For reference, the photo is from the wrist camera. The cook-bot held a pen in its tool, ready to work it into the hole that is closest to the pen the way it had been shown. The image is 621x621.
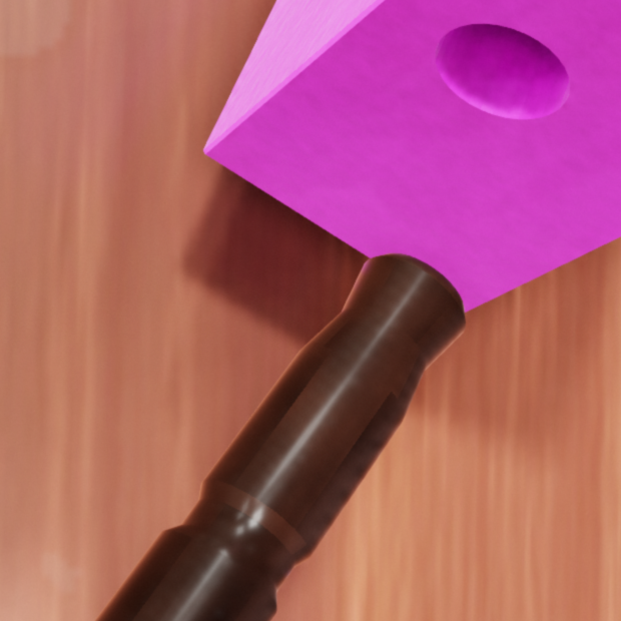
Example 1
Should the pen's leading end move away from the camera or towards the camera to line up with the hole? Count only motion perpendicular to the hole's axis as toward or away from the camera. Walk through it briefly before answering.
Leading end at [421, 287], hole at [501, 73]
Gap along the axis ≈ 18.2 mm
Pushed straight in, it lands at [496, 87]
Its miss has a component of 14.9 px away from the camera
Scale that way ≈ 8.35 px/mm
Offset = 14.9 / 8.35 = 1.8 mm
So: towards

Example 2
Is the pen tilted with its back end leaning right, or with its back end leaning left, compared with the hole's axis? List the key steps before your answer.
Leading end at [421, 287]
20 mm back along its center line: [255, 521]
If it were straight, that would be at [321, 552]
The difference has a component of 73.4 px left
At about 16.16 px/mm, that's 73.4 / 16.16 = 4.5 mm
Its back end leans asin(4.5 / 20) = 13° that way, so its leading end points right
So: left
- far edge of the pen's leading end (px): [411, 313]
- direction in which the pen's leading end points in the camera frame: [0.50, -0.73, 0.46]
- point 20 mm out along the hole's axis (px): [417, 297]
